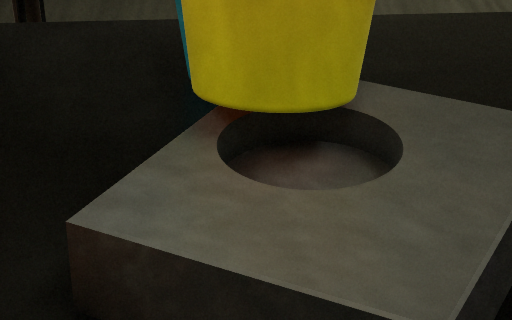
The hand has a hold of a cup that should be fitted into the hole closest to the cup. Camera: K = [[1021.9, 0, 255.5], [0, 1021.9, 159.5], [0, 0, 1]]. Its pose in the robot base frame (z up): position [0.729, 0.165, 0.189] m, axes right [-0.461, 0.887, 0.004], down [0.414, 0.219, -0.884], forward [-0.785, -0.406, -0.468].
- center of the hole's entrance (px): (309, 143)
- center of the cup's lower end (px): (274, 93)
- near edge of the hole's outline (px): (310, 190)
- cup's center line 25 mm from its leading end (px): (277, 19)
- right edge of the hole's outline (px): (404, 145)
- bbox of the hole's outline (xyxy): [216, 104, 403, 189]
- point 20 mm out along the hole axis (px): (311, 85)
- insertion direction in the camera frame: [0.00, 0.88, 0.47]
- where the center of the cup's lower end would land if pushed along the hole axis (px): (273, 109)
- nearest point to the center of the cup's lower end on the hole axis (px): (310, 126)
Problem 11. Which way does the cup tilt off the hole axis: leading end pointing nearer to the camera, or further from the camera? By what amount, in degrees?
nearer, 10.7 degrees
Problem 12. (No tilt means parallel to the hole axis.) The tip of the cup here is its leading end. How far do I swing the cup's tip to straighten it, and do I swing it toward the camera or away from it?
10.7°, away from the camera
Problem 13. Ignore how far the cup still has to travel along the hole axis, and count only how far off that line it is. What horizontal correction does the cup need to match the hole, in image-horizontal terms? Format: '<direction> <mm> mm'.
right 12.0 mm
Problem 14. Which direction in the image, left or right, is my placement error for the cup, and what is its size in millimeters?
Left, 12.0 mm
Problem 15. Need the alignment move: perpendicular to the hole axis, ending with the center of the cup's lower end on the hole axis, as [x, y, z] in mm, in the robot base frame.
[17.5, 21.5, 0.0]
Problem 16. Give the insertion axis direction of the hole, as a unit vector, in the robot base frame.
[0.00, 0.00, -1.00]
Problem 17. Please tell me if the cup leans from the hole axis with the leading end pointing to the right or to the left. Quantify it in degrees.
left, 1.3 degrees
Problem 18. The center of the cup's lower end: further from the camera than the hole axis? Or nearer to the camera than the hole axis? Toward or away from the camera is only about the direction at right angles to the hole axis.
further
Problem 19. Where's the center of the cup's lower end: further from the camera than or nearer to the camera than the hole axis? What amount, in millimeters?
further, 25.0 mm
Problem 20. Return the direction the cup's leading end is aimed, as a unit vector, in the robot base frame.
[0.18, 0.06, -0.98]
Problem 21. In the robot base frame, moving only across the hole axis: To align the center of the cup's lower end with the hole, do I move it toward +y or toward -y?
+y
